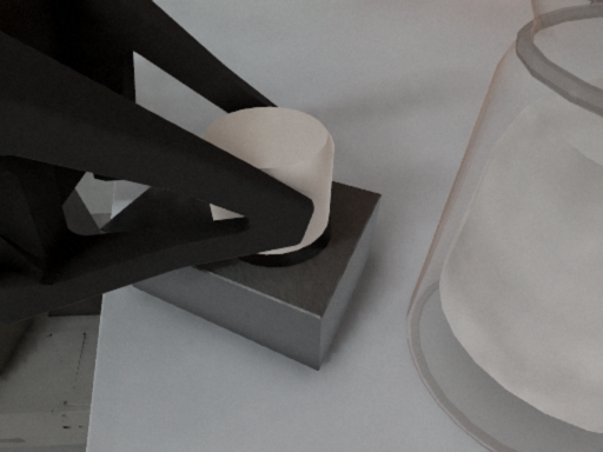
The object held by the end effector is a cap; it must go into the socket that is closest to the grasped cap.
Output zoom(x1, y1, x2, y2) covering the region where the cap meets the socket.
zoom(100, 90, 410, 400)
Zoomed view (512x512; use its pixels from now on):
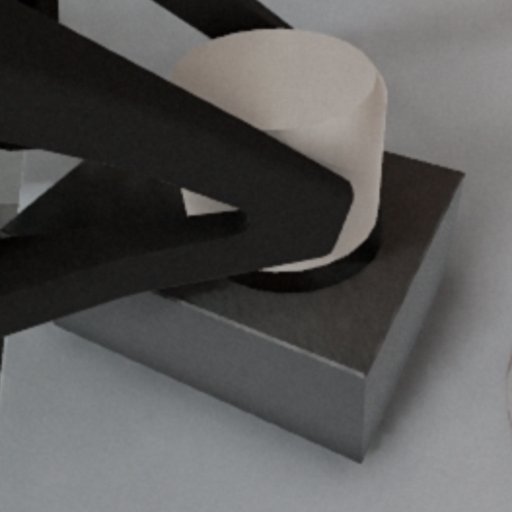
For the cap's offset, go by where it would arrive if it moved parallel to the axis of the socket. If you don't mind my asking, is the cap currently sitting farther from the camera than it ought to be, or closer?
closer
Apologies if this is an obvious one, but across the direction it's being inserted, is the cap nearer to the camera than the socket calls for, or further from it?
nearer
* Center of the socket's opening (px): (289, 221)
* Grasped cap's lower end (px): (283, 203)
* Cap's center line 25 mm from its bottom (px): (272, 94)
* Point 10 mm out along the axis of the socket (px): (286, 188)
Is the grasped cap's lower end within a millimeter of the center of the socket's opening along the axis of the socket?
No
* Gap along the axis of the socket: 14.0 mm
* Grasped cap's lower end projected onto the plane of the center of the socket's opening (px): (287, 251)
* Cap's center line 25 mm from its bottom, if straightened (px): (272, 95)
